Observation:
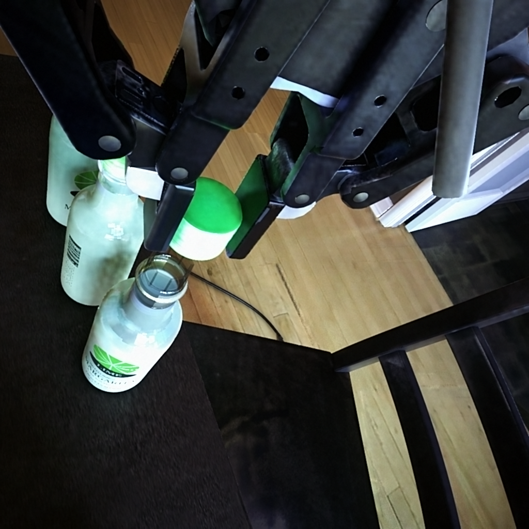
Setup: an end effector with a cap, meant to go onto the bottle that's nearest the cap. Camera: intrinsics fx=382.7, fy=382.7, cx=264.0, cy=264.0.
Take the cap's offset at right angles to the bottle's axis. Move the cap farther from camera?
Yes
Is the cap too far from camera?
No
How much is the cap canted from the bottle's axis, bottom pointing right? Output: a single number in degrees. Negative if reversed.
0
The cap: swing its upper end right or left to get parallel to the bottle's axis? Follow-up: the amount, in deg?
0°
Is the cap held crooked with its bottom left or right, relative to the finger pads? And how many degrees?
Left, 1°
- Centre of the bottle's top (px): [172, 261]
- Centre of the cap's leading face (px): [194, 231]
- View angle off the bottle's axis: 33°
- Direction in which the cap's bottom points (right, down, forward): [-0.45, 0.49, 0.75]
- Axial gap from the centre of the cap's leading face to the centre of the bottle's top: 31.9 mm
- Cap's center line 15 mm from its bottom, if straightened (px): [208, 209]
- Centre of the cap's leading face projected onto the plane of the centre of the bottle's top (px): [172, 270]
